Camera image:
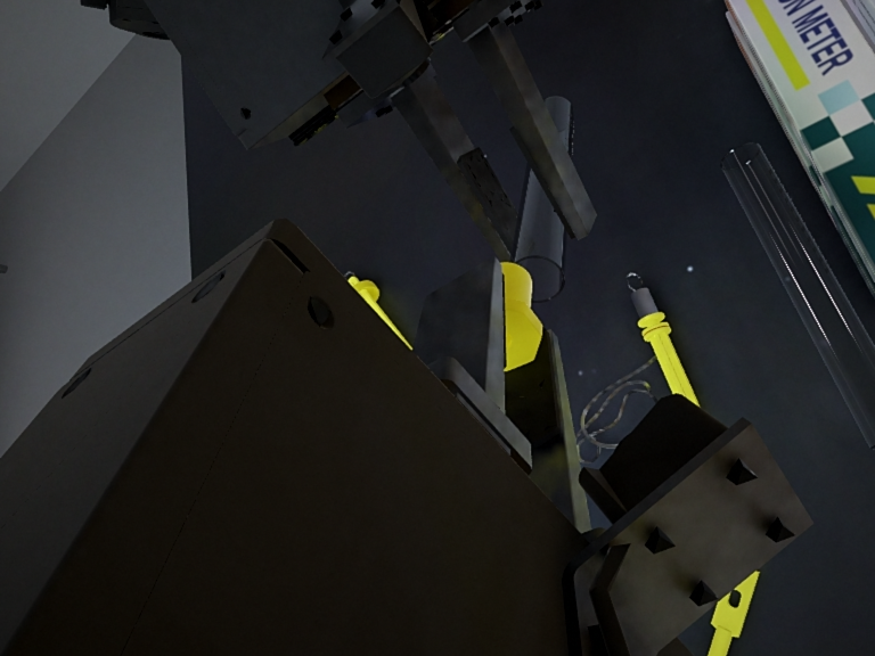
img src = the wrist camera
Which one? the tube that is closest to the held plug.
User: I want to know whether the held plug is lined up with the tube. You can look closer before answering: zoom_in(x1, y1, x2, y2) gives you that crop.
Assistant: zoom_in(450, 210, 640, 400)
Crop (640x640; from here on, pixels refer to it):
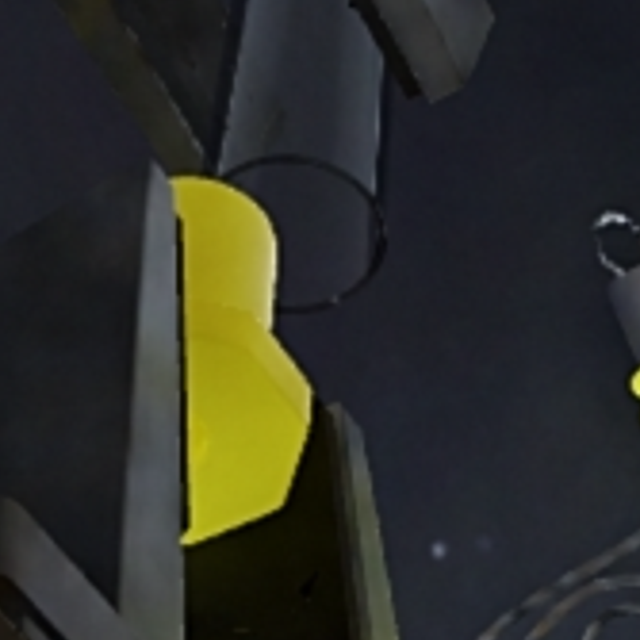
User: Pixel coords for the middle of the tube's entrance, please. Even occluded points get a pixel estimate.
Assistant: [287, 238]
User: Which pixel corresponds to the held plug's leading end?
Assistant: [191, 246]
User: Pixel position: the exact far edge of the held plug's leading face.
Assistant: [183, 312]
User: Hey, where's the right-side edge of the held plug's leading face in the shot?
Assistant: [276, 256]
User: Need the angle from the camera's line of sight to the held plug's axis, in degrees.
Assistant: 36°
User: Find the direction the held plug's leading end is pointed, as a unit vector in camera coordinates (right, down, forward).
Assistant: [0.17, -0.63, 0.76]
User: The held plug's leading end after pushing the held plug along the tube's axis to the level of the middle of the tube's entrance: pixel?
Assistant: [197, 212]
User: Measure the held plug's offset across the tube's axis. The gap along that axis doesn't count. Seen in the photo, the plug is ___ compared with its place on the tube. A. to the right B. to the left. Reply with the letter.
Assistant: B
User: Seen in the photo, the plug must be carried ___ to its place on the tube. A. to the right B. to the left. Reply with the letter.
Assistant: A
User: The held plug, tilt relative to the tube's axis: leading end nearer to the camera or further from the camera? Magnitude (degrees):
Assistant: 0°
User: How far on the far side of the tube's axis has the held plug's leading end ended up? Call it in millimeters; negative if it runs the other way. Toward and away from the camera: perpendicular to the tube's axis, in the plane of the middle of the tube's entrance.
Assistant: -2
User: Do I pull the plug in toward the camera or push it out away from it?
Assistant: Push it out away from the camera, 2 mm.
